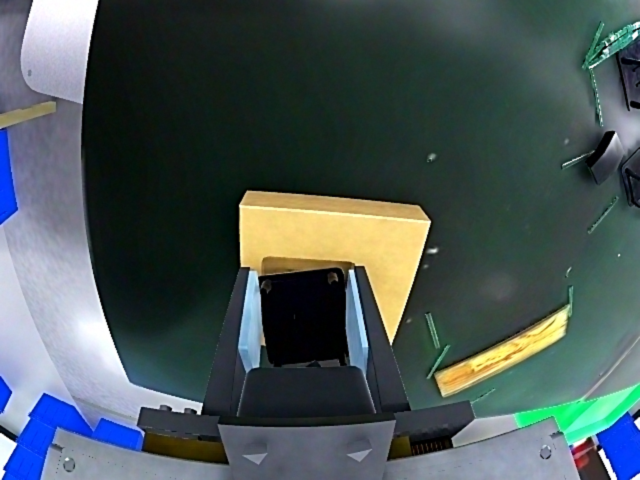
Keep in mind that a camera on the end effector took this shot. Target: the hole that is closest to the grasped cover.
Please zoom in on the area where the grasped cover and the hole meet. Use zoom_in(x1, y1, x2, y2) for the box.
zoom_in(230, 180, 400, 350)
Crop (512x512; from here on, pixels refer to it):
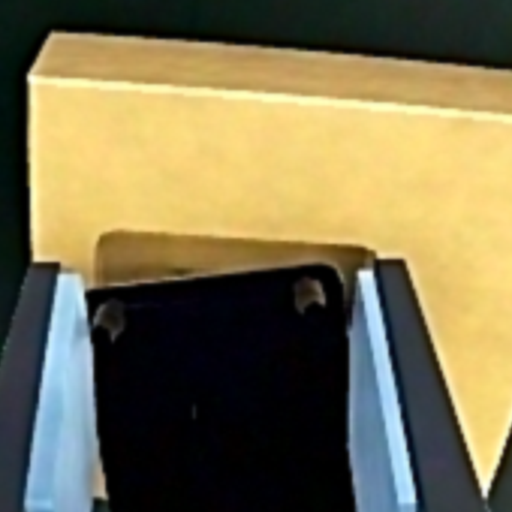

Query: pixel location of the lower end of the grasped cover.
(224, 413)

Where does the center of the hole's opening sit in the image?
(227, 360)

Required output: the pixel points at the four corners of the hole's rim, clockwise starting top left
(94, 226), (383, 247), (338, 467), (97, 452)

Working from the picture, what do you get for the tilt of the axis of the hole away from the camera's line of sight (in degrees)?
40

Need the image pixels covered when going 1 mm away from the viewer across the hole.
4.8

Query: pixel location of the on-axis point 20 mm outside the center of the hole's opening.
(226, 449)

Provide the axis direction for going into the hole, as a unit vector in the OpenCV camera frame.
[-0.03, -0.48, 0.87]

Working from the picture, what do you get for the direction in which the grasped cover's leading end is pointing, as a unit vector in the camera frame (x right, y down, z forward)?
[-0.04, -0.07, 1.00]

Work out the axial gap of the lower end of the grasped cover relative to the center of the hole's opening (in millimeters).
11

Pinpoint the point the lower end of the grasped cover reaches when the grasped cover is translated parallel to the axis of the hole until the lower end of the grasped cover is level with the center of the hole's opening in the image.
(225, 369)

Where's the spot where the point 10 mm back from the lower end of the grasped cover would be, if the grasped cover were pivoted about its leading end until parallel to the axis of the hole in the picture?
(223, 460)

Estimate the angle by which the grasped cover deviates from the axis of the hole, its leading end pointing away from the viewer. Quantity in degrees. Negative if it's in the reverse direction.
25

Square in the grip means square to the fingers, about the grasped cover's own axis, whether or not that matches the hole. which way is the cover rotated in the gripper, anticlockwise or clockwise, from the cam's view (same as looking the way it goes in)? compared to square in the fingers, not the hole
anticlockwise

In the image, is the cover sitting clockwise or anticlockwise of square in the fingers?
anticlockwise

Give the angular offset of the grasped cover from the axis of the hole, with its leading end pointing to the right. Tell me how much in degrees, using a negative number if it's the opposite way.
0

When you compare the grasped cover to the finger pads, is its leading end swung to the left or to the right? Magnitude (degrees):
1° right

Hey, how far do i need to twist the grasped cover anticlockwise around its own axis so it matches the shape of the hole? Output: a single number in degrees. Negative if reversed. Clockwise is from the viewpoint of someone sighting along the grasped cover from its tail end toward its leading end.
-11
